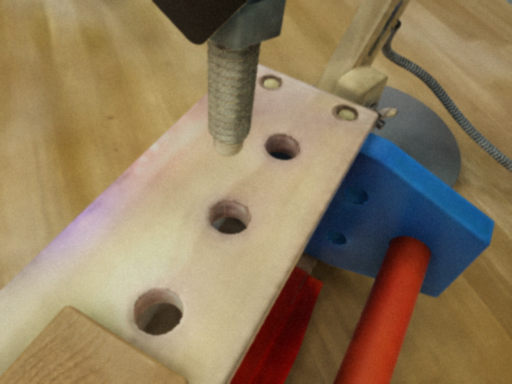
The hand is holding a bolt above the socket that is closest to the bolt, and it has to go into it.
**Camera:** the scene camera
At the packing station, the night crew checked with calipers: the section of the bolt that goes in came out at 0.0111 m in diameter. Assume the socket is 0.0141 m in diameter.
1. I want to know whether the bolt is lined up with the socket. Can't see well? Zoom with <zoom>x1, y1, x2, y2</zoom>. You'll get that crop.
<zoom>50, 0, 330, 280</zoom>
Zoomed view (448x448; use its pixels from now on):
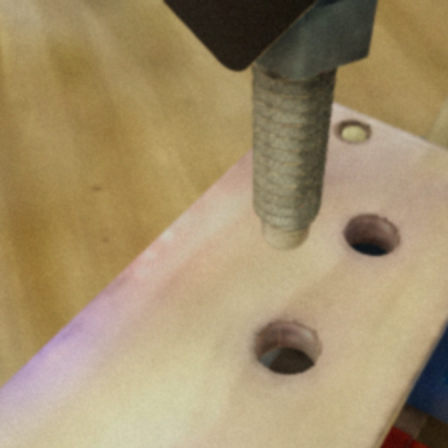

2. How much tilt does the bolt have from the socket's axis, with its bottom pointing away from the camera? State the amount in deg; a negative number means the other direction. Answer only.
6

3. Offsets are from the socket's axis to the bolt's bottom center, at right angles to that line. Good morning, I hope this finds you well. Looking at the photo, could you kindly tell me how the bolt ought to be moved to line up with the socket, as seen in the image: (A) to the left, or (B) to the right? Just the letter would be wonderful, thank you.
B

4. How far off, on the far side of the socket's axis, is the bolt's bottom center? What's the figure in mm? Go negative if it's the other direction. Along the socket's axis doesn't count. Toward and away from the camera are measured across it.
0.4
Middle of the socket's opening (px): (288, 346)
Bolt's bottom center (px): (285, 233)
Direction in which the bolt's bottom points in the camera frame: [-0.09, 0.53, 0.84]
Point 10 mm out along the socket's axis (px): (290, 318)
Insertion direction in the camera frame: [-0.09, 0.62, 0.78]
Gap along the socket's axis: 34.1 mm
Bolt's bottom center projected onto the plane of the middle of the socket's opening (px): (278, 344)
